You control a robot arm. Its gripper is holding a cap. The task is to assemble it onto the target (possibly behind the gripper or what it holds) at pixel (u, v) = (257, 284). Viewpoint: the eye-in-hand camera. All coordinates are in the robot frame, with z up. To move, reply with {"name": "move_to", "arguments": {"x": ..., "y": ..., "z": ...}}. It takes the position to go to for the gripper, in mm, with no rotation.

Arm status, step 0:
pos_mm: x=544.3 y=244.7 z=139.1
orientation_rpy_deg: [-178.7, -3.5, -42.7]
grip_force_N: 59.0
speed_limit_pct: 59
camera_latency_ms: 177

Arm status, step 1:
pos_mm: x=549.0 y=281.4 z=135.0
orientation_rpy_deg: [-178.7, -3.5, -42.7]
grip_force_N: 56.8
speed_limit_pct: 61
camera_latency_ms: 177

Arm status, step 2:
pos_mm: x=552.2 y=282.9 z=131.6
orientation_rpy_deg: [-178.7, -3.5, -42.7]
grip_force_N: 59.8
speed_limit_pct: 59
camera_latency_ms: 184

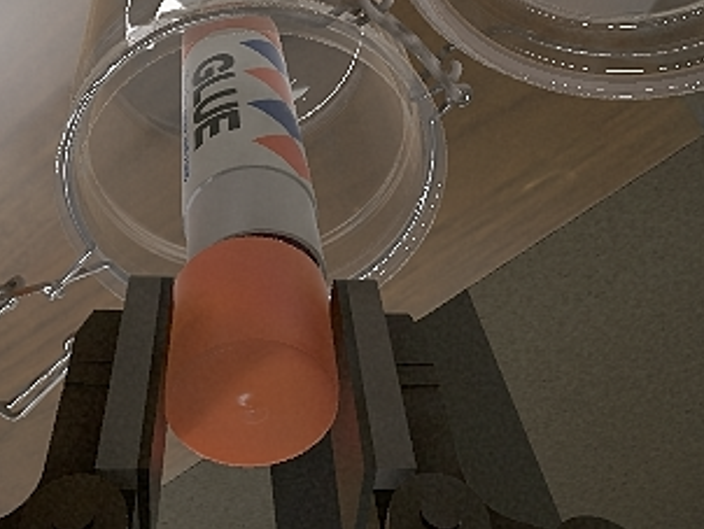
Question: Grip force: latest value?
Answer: 59.8 N
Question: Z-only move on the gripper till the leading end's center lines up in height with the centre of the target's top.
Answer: {"name": "move_to", "arguments": {"x": 552.2, "y": 282.9, "z": 127.7}}
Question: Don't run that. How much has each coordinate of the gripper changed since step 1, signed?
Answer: x=3.2 y=1.5 z=-3.4
